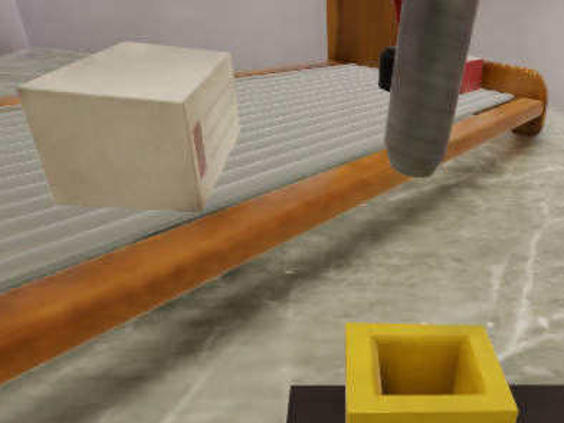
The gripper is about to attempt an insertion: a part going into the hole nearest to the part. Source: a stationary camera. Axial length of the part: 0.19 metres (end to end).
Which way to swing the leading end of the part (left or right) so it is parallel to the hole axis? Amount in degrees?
Right, 6°

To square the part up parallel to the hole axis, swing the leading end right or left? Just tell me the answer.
Right

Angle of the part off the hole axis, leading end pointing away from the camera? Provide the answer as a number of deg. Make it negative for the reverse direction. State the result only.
6

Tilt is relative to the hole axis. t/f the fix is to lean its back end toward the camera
false
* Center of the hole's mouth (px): (425, 362)
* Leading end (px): (411, 169)
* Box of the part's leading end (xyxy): [385, 158, 436, 181]
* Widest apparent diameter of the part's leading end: 53 px
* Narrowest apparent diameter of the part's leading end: 20 px
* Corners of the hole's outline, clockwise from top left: (371, 335), (465, 336), (484, 392), (376, 393)
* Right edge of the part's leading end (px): (436, 175)
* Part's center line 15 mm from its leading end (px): (435, 33)
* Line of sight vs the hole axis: 57°
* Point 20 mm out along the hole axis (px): (436, 246)
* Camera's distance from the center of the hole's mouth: 9.1 cm
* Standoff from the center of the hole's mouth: 30.4 mm
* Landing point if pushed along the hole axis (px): (398, 364)
